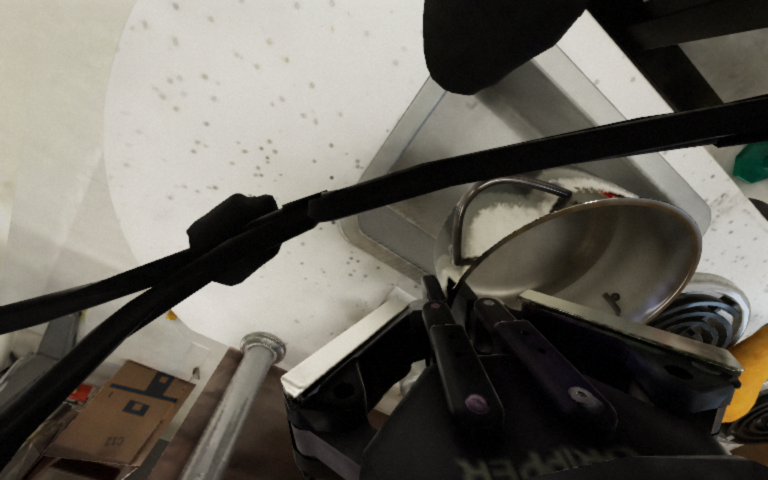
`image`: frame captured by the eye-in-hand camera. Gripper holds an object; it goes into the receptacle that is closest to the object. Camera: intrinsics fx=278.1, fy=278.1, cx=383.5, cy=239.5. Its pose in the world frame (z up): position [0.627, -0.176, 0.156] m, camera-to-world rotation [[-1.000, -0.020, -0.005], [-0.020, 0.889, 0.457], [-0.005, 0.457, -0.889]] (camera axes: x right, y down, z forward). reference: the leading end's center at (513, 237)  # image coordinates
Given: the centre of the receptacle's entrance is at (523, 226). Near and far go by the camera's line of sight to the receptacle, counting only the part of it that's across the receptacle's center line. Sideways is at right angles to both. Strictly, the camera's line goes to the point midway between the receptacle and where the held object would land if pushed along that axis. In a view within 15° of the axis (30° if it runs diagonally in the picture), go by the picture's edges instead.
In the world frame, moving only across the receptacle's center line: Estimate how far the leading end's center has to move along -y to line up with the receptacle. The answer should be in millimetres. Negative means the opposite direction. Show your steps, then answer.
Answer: Move right ≈ 10.9 mm, along [-0.65, -0.76, 0.00]
Move to the far side ≈ 14.6 mm, along [-0.76, 0.65, 0.00]
y: 10.9 × -0.76 + 14.6 × 0.65 = 1.2 mm
Final answer: -1.2
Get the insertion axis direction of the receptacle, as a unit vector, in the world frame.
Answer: [0.00, 0.00, -1.00]
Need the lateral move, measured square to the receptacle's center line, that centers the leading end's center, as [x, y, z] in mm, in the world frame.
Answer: [-18.1, 1.3, 0.0]
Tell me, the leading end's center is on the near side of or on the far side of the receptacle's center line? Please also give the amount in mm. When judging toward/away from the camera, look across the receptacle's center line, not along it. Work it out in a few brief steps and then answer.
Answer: Leading end at (513, 237), receptacle at (523, 226)
Gap along the axis ≈ 24.0 mm
Pushed straight in, it lands at (500, 224)
Its miss has a component of 15.8 px to the near side
Scale that way ≈ 1.08 px/mm
Offset = 15.8 / 1.08 = 14.6 mm
Final answer: 14.6 mm to the near side
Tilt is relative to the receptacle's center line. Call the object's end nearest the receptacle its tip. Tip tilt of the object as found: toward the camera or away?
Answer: As found, the tip is tilted 9° toward the camera.
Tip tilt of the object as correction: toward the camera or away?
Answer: As correction, the tip should be tilted 9° away from the camera.
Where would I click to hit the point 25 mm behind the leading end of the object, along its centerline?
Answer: (530, 260)
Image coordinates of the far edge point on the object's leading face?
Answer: (548, 271)
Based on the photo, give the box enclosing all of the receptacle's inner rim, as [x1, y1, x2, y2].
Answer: [349, 22, 697, 343]
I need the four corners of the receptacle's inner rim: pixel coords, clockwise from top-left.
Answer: (494, 22), (697, 227), (539, 343), (349, 225)
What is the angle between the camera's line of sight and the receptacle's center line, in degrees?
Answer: 35
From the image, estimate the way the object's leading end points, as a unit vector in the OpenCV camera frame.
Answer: [-0.06, -0.59, 0.80]
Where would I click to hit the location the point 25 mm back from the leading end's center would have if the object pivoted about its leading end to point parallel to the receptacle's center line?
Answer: (529, 255)
